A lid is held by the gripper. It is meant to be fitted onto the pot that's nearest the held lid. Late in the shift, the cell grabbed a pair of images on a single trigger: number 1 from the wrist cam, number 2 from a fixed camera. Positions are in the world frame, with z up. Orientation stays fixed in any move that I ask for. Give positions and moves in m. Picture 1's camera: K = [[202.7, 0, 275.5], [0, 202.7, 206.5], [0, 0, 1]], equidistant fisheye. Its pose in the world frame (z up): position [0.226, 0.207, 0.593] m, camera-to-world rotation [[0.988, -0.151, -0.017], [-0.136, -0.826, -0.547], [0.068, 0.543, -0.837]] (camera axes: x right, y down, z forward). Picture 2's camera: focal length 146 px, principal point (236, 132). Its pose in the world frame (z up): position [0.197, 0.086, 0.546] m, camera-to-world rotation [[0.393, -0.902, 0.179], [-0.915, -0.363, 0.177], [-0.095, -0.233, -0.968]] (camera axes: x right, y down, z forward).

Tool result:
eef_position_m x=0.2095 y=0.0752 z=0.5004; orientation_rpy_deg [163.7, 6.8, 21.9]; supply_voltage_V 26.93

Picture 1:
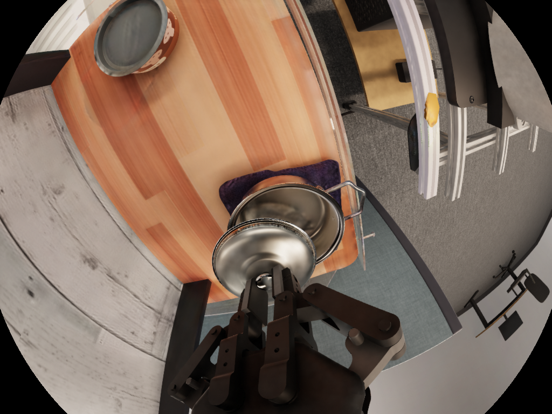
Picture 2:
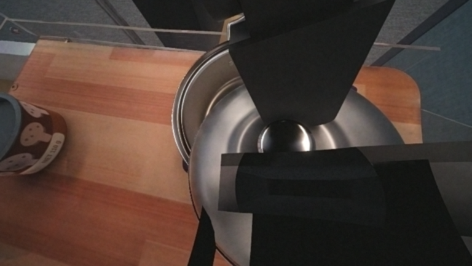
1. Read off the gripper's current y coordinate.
0.0752
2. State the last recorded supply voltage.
26.93 V
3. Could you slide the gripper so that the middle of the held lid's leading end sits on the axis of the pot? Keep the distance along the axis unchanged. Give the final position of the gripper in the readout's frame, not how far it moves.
x=0.2320 y=0.0957 z=0.5004
